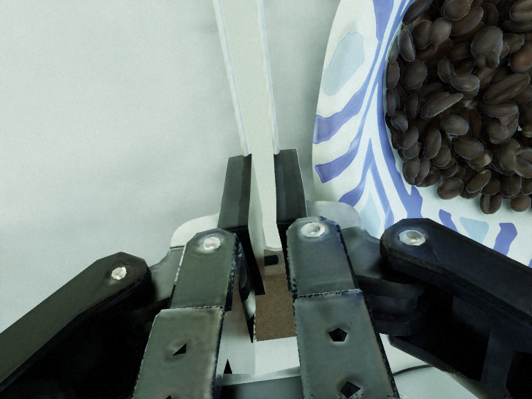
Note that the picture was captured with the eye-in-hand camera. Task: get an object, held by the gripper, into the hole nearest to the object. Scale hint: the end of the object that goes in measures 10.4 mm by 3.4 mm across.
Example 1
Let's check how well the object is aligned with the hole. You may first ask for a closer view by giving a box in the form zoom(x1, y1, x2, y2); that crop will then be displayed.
zoom(210, 160, 350, 300)
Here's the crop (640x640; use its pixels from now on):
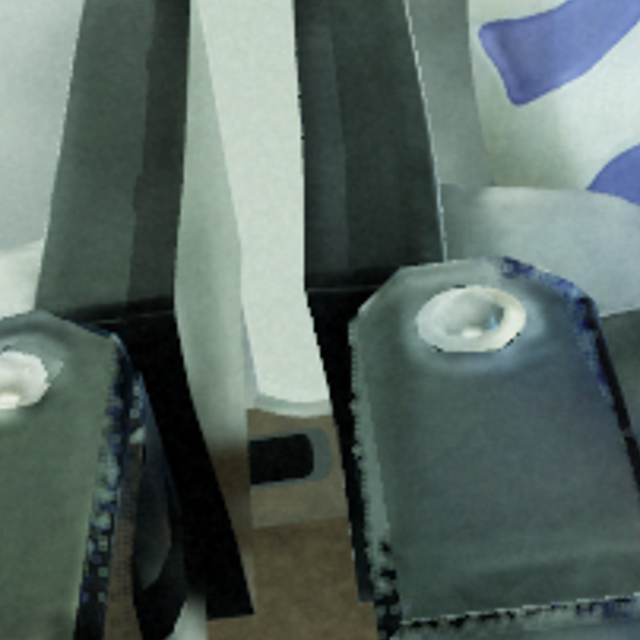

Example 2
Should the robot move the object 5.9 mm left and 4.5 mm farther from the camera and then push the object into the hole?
No. Turn the object 11.4 degrees counterclockwise, as seen from its rear end. Then make that move, and guide it straight in.

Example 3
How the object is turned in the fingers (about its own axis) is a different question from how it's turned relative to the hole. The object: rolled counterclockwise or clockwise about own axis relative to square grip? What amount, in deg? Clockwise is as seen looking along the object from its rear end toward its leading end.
10.2 degrees clockwise

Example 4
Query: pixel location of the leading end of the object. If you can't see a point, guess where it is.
[306, 409]

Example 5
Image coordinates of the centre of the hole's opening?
[235, 465]

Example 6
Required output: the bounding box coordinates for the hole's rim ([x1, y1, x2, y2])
[157, 432, 315, 498]

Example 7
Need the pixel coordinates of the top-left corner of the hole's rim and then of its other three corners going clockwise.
[157, 454], [311, 432], [315, 476], [157, 498]

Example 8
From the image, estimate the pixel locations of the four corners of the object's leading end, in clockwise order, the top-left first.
[243, 396], [375, 396], [371, 423], [236, 423]

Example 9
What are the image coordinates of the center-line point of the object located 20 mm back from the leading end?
[270, 181]

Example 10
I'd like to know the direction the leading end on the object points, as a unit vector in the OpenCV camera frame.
[0.13, 0.82, 0.55]

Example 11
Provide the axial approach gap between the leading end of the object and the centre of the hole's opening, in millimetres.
7.7

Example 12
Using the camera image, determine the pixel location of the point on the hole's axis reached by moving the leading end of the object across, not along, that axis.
[219, 387]

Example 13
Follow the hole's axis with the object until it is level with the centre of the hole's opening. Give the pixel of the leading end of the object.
[320, 488]

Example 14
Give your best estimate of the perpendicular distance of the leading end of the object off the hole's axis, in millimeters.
7.4
